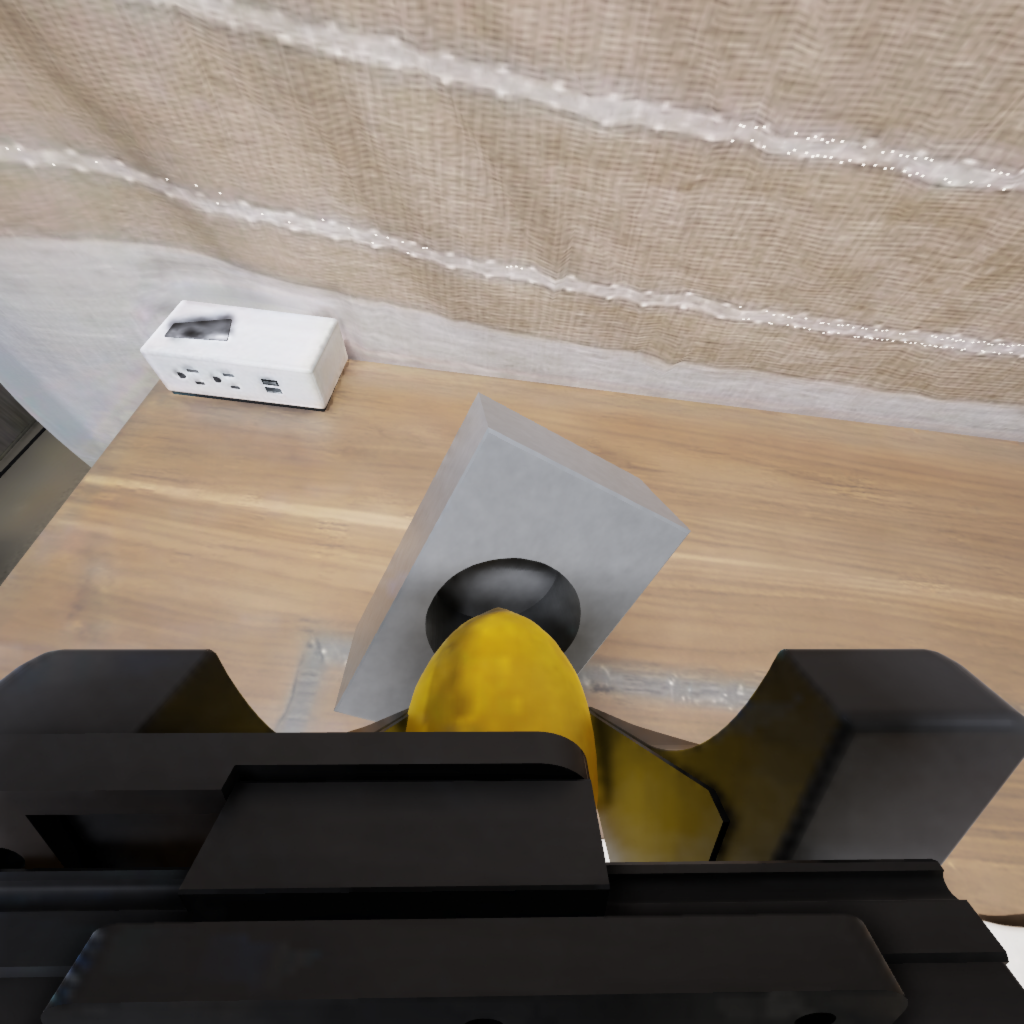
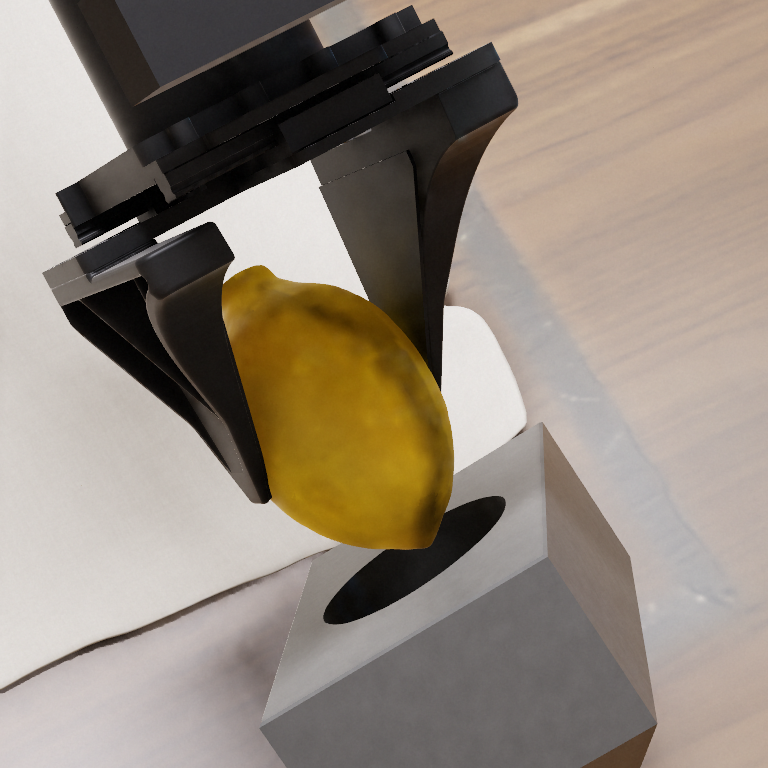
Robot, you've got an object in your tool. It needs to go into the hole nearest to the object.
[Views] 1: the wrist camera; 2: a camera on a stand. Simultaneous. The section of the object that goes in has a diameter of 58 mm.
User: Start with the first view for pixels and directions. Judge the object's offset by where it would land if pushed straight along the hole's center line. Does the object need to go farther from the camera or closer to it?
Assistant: Farther from the camera, by 10.3 mm.
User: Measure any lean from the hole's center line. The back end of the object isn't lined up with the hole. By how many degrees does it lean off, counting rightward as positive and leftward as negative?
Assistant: -8°
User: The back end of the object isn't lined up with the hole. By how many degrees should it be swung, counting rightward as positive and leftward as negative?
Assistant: +8°
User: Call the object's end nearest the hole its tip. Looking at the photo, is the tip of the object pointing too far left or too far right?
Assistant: It's pointing too far right.
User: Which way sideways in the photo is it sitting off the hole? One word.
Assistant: left
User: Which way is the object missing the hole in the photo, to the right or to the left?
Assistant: It's missing it to the left.
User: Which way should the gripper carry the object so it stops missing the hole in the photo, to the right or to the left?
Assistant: It should carry it to the right.
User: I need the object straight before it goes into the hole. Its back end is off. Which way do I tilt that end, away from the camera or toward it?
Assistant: Toward the camera.
